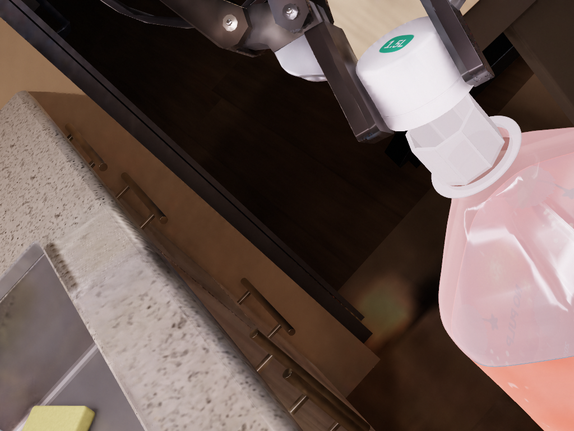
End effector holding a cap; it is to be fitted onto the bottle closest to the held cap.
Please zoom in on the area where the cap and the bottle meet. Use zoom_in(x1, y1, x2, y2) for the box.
zoom_in(330, 0, 520, 190)
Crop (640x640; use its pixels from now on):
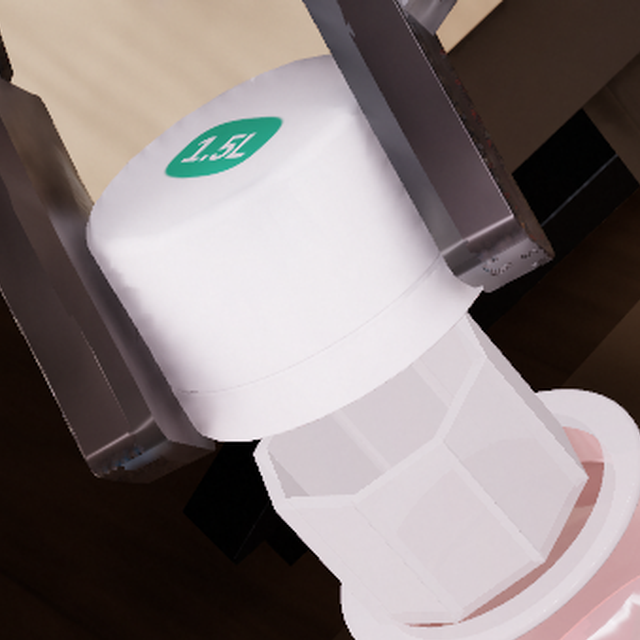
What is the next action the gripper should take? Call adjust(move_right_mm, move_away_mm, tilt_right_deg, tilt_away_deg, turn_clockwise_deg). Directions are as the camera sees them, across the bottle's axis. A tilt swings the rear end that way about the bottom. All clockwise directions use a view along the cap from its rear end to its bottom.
adjust(-2.4, -0.3, -8, -9, 0)
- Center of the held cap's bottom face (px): (341, 337)
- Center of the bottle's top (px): (367, 406)
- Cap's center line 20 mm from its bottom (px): (231, 162)
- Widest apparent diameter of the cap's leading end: 348 px
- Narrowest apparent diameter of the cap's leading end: 131 px
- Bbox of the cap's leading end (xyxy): [192, 230, 495, 445]
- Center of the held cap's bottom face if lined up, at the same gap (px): (322, 355)
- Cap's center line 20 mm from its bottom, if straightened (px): (215, 192)
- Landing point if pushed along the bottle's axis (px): (386, 388)
